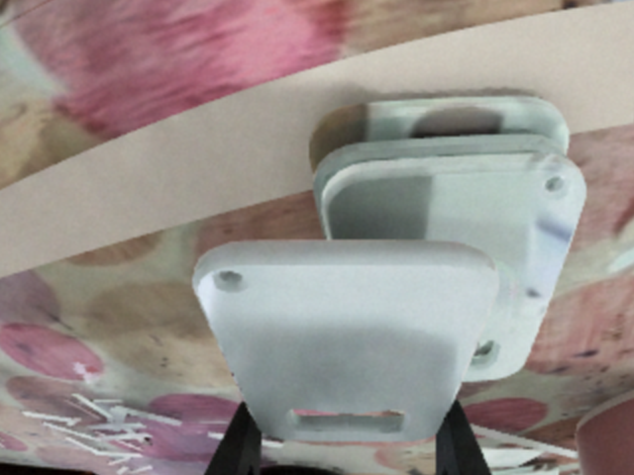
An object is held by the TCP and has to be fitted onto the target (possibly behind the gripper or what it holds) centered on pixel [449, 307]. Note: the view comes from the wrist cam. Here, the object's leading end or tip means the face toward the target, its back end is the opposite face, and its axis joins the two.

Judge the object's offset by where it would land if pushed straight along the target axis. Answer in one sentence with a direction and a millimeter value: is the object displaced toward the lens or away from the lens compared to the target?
It is displaced 9 mm toward the lens.

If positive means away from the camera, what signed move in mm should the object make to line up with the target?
+9 mm

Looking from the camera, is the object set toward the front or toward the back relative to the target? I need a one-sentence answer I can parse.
It is set toward the front.

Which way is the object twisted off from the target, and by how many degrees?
Clockwise, 5°

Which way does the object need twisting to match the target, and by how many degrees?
Counterclockwise, 5°

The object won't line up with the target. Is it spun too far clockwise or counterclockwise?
It's spun 5° too far clockwise.

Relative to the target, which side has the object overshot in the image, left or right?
Left

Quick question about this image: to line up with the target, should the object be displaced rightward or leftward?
It should be displaced rightward.

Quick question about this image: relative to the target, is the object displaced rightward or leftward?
It's displaced leftward.
